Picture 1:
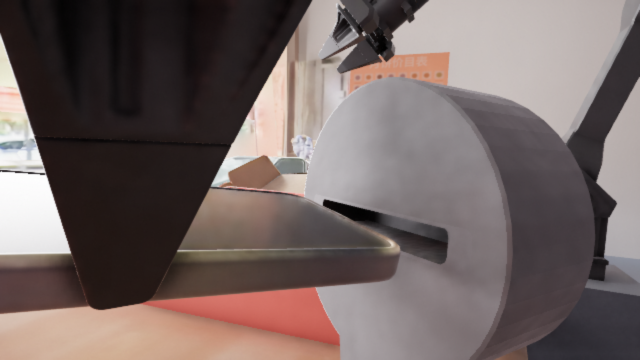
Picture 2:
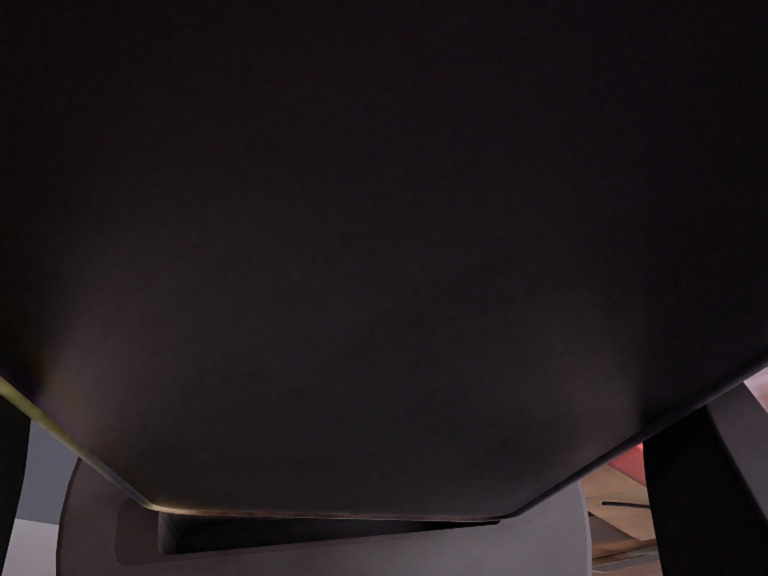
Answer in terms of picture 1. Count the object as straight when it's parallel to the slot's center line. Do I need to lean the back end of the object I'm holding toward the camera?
No.

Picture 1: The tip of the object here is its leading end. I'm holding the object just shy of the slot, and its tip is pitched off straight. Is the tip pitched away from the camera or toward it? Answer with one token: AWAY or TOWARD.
AWAY

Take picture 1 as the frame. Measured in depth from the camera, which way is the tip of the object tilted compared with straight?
Away from the camera

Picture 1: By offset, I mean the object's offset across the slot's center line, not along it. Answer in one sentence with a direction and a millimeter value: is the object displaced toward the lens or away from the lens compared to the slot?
It is displaced 0.6 mm toward the lens.

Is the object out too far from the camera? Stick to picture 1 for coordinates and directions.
No

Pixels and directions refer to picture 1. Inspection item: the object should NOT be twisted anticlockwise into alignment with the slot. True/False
False

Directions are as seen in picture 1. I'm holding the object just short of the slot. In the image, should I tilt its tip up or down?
Up

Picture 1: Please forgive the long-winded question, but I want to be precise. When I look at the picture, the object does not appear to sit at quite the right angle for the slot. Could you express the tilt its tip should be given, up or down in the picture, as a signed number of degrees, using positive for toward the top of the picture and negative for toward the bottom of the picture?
+4.9°
